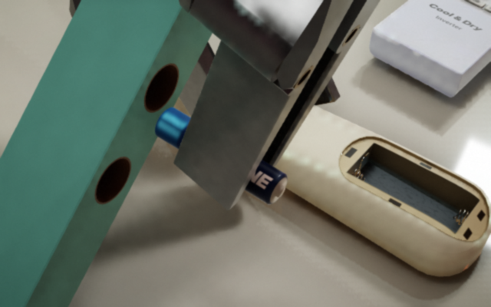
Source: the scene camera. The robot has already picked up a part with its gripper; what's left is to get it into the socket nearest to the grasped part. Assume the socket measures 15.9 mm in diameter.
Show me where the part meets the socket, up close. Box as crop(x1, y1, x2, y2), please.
crop(80, 50, 210, 180)
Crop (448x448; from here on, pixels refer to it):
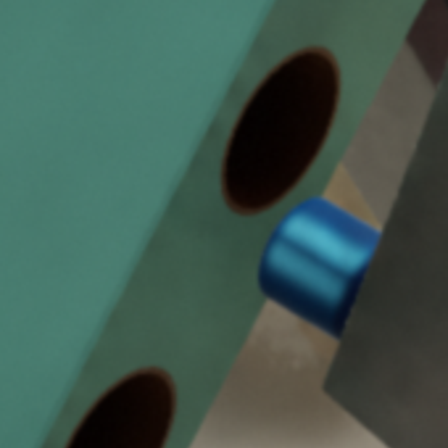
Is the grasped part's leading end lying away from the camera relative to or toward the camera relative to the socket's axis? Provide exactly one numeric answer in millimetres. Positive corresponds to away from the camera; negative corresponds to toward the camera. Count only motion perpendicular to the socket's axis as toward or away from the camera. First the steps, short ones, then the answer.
Leading end at [290, 244], socket at [281, 131]
Gap along the axis ≈ 8.4 mm
Pushed straight in, it lands at [218, 203]
Its miss has a component of 19.4 px toward the camera
Scale that way ≈ 5.24 px/mm
Offset = 19.4 / 5.24 = 3.7 mm
Final answer: -3.7
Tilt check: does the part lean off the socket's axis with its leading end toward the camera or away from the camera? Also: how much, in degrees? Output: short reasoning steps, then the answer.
Leading end at [290, 244]
10 mm back along its center line: [377, 297]
If it were straight, that would be at [378, 295]
The difference has a component of 0.4 px away from the camera
At about 4.8 px/mm, that's 0.4 / 4.8 = 0.1 mm
Its back end leans asin(0.1 / 10) = 1° that way, so its leading end points toward the camera
Final answer: Toward, 1 degree
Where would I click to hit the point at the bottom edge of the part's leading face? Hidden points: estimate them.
[261, 294]
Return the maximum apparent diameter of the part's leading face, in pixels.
114 px
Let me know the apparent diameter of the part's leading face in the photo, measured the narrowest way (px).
51 px
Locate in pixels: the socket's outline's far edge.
[316, 152]
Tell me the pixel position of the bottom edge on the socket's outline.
[238, 206]
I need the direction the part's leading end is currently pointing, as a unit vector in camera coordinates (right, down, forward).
[-0.80, -0.48, 0.36]
